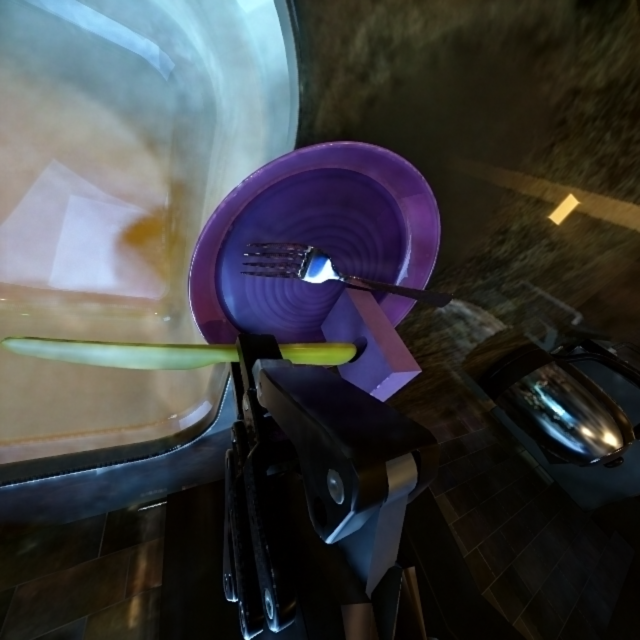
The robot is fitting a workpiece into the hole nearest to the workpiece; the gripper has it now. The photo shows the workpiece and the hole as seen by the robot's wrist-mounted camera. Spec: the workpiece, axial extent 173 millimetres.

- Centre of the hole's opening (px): (356, 349)
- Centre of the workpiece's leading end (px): (353, 354)
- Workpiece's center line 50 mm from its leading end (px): (292, 353)
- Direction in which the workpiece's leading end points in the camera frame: [0.86, 0.08, 0.50]
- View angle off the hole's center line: 50°
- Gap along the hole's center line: 0.001 m
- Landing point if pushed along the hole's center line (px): (355, 354)
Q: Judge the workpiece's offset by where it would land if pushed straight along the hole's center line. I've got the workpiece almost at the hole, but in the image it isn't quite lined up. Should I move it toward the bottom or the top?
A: top
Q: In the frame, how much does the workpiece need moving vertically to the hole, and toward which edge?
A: 3 mm, toward the top edge
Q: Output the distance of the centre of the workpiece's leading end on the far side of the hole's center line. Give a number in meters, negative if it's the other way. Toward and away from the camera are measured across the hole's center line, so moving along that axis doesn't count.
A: 0.002
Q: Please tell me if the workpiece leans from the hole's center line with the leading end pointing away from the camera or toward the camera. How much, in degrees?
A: Toward, 1°
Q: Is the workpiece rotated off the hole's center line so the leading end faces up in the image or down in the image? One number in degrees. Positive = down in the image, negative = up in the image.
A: 1
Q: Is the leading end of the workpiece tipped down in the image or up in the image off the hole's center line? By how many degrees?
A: Down, 1°
